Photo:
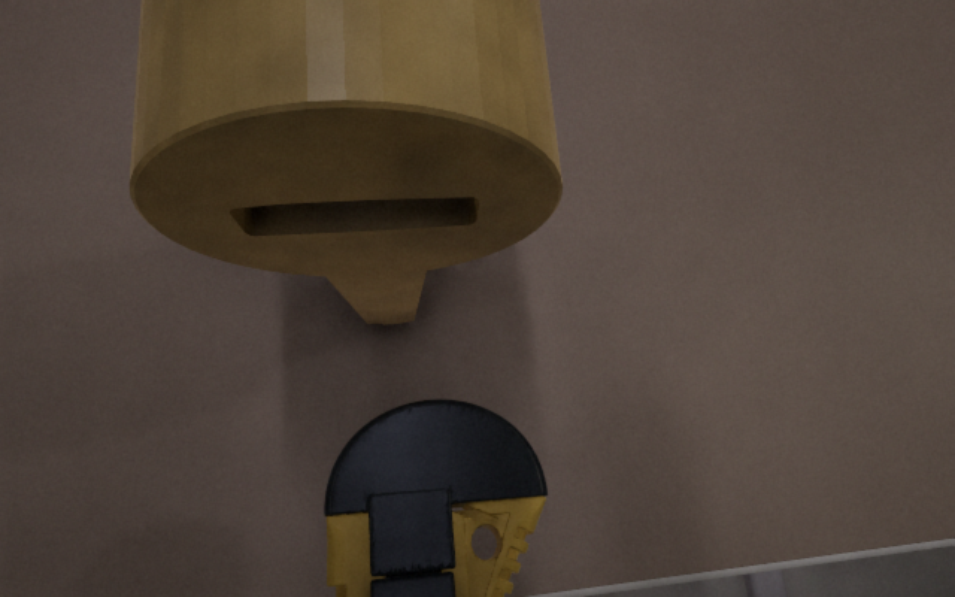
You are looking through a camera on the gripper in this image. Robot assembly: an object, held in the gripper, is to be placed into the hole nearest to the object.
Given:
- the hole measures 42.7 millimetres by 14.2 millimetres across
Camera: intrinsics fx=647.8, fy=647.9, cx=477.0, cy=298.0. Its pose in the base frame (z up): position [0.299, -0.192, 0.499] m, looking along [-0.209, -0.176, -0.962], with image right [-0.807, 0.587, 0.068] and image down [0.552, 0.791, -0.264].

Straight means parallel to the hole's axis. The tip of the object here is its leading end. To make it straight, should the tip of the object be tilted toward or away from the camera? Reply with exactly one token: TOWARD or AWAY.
TOWARD

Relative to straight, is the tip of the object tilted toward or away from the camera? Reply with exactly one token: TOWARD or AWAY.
AWAY

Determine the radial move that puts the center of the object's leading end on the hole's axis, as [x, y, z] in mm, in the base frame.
[9.2, -5.6, 15.7]

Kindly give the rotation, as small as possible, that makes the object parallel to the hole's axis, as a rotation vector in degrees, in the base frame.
[-6, 4, 0]

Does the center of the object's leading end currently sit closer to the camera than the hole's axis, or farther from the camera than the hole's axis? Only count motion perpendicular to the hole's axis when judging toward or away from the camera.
farther

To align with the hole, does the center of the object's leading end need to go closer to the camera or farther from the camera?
closer

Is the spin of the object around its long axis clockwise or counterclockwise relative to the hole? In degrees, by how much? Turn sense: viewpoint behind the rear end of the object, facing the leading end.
clockwise, 1°

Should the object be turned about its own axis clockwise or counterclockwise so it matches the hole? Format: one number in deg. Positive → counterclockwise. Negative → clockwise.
1
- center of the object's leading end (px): [430, 403]
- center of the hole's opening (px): [359, 216]
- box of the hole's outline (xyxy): [224, 194, 480, 237]
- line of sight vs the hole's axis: 67°
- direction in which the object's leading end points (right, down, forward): [-0.09, -0.92, 0.37]
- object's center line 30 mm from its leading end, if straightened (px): [441, 572]
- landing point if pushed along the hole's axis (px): [421, 244]
